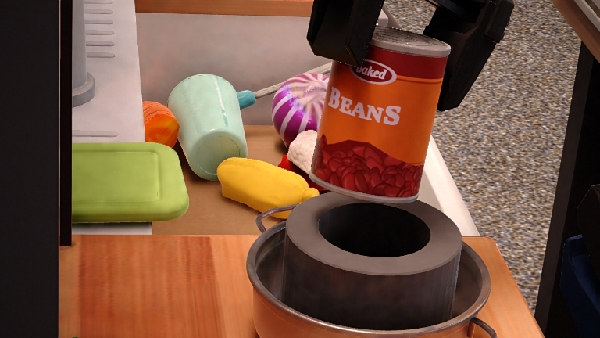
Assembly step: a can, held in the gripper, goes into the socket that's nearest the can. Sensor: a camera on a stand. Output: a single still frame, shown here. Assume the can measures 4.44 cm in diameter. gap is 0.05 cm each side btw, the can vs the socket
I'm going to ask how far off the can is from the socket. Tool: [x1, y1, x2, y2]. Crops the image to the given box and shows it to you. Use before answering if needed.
[230, 0, 550, 320]
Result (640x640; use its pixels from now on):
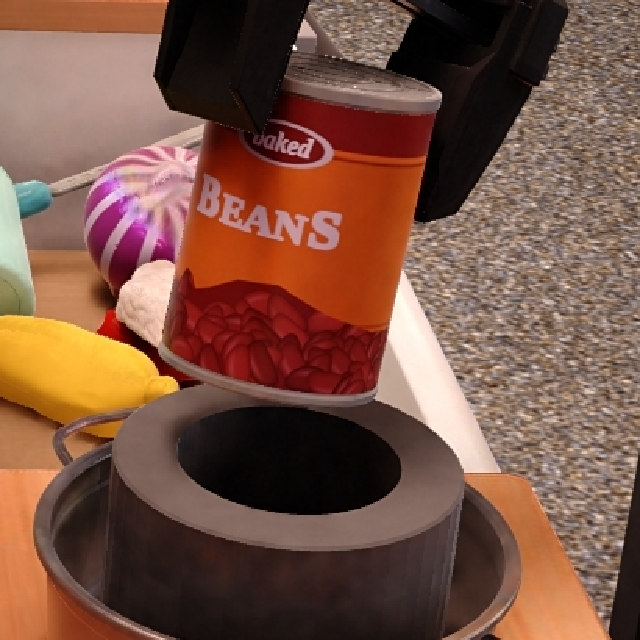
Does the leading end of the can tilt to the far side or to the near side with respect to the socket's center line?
Near side
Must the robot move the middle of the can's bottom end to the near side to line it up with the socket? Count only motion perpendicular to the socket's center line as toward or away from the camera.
Yes
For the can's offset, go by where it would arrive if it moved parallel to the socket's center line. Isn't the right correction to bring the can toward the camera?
Yes
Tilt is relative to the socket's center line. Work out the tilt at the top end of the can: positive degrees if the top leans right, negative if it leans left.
+6°
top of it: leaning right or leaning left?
right
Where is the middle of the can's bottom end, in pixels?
[266, 372]
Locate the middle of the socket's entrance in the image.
[288, 458]
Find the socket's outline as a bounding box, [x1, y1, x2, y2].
[176, 406, 401, 514]
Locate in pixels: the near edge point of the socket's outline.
[283, 513]
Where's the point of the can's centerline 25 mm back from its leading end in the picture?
[292, 251]
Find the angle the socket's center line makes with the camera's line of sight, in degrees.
62
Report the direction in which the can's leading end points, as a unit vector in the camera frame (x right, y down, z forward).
[-0.19, 0.95, 0.24]
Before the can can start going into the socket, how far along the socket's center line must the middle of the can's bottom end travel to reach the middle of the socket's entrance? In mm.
17.1 mm
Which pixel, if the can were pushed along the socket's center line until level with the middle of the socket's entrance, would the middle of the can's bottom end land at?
[258, 448]
